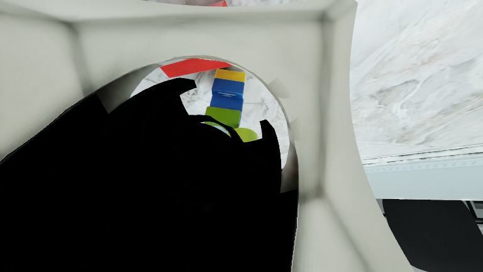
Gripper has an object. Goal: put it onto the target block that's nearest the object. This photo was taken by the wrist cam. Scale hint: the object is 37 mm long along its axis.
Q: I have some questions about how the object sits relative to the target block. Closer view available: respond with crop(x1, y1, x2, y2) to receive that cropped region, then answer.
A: crop(170, 70, 320, 220)
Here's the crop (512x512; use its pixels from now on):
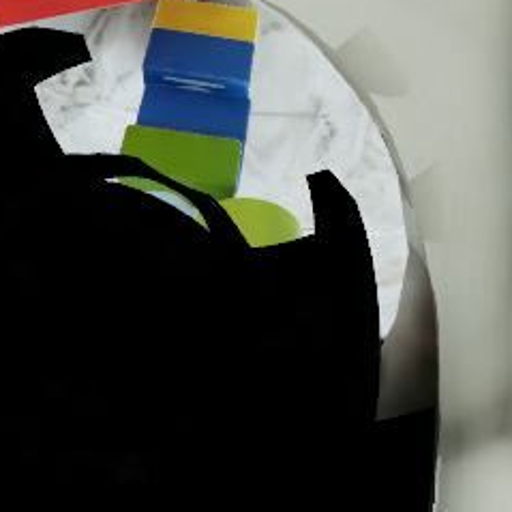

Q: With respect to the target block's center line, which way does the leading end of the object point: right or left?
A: Left

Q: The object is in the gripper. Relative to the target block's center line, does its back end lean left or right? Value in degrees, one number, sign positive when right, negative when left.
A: 3

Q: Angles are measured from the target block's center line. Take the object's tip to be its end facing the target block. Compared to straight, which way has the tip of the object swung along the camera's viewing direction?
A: Away from the camera

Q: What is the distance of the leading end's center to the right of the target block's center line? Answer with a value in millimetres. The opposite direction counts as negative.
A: 18

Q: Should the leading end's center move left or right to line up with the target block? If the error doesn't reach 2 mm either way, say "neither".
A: Left
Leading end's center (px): [246, 234]
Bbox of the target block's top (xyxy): [113, 170, 235, 239]
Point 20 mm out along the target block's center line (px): [162, 281]
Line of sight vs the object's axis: 50°
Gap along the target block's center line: 5 mm
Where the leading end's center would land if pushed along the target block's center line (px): [248, 215]
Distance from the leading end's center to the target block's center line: 19 mm
